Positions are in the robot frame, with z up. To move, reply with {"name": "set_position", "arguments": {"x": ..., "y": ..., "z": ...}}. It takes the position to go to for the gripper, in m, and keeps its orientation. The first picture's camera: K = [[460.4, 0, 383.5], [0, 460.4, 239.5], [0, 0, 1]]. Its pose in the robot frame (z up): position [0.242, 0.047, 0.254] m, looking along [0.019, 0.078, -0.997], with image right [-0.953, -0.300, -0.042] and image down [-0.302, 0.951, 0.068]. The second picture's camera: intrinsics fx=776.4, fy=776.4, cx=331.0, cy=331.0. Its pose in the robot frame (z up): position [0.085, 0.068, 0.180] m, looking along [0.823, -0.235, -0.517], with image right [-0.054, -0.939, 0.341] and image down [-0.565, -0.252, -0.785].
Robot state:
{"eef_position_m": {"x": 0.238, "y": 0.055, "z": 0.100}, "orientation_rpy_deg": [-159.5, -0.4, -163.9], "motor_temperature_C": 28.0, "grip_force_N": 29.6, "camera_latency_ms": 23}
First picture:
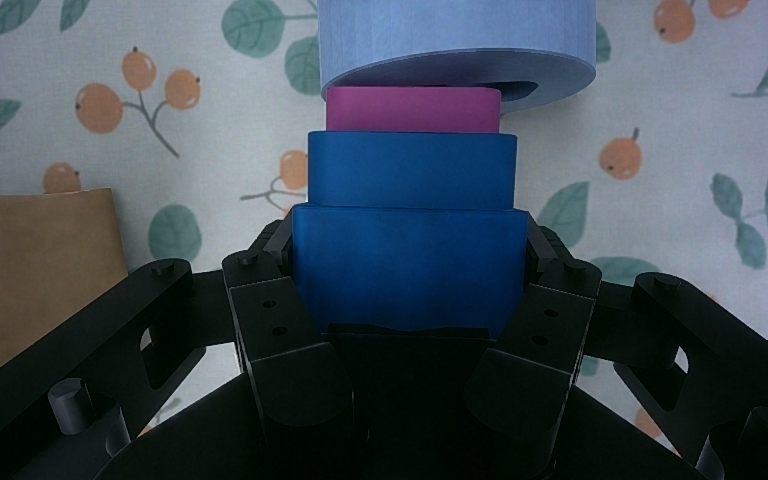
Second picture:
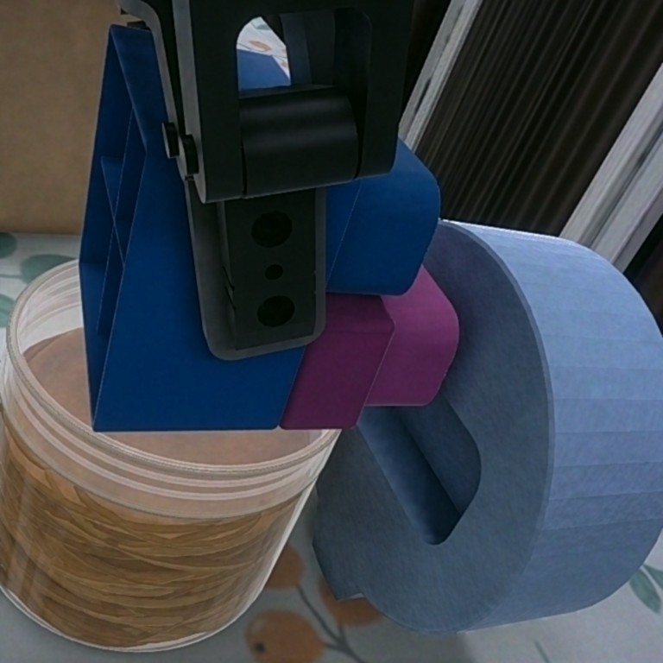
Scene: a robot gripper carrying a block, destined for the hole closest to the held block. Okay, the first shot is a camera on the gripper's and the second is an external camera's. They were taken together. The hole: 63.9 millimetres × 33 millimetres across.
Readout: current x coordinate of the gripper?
0.238
